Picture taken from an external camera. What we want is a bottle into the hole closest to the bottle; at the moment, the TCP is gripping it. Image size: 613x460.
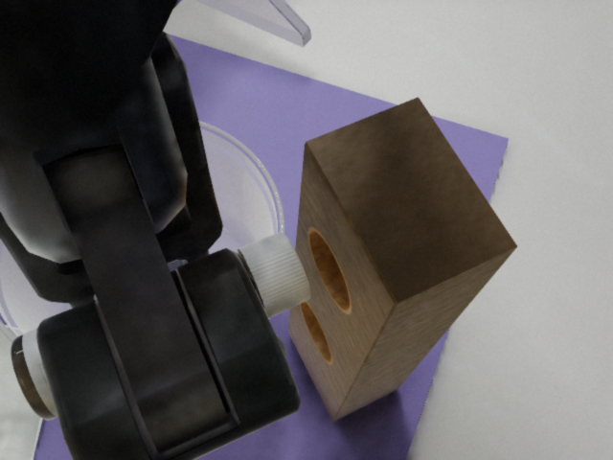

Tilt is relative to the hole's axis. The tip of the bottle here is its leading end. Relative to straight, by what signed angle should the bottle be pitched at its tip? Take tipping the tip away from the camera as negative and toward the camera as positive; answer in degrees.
-2°

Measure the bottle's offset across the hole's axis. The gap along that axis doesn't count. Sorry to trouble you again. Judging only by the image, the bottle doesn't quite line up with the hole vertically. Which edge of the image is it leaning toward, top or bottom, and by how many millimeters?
Top, 5.3 mm

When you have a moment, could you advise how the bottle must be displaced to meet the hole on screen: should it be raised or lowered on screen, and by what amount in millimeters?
Lowered, 5.3 mm

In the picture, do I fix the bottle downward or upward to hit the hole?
Fix it downward in the picture.
